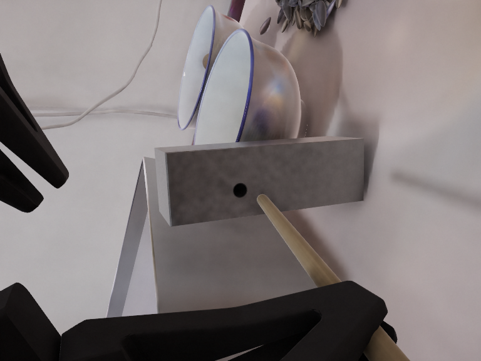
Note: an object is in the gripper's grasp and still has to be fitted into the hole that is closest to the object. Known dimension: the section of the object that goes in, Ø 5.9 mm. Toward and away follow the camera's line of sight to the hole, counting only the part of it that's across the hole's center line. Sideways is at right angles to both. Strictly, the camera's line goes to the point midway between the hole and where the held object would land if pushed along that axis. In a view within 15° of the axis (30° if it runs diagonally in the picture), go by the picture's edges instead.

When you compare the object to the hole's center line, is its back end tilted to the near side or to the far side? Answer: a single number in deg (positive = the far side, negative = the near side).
-5

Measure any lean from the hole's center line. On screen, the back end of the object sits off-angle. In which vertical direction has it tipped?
Down

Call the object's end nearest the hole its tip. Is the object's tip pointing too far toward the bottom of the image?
No

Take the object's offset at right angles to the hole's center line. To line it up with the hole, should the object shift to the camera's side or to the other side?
the camera's side

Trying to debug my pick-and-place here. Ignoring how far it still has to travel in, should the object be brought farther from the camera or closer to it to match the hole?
Closer
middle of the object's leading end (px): [261, 198]
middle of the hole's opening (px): [240, 190]
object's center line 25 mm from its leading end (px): [274, 215]
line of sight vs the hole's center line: 22°
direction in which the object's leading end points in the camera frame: [-0.19, -0.26, 0.95]
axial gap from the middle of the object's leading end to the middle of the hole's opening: 0.0168 m
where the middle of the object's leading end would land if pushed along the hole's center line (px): [249, 192]
